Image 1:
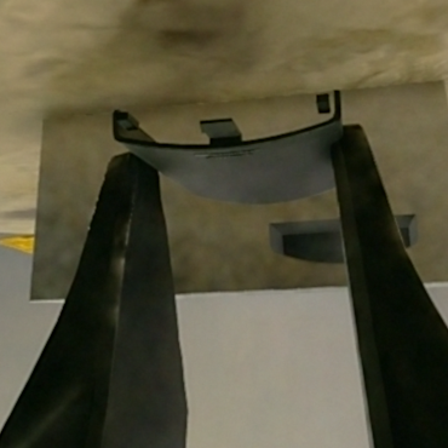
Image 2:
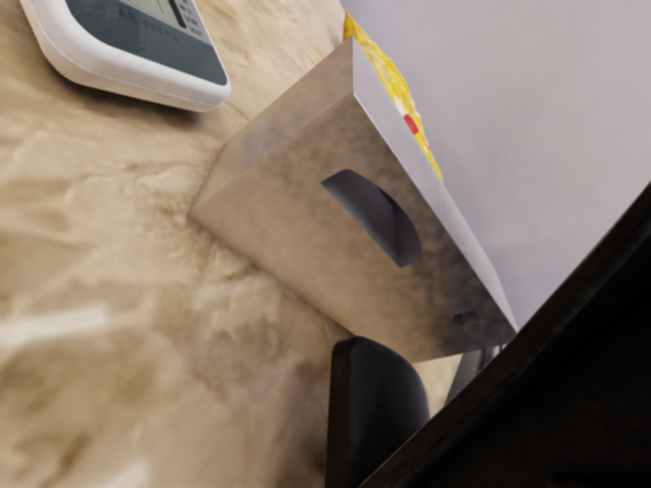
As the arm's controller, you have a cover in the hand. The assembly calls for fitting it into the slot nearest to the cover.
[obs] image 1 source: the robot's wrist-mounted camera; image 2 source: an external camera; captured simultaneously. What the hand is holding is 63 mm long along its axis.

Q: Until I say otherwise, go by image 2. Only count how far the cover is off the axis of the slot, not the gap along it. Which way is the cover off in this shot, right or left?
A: It's off to the left.
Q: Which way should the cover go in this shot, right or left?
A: It should go right.
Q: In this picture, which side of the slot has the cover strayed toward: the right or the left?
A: It has strayed toward the left.
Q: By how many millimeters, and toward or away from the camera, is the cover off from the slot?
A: 19.4 mm away from the camera.
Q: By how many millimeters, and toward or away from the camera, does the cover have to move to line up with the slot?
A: 19.4 mm toward the camera.
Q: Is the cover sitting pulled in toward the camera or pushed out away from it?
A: Pushed out away from the camera, 19.4 mm.
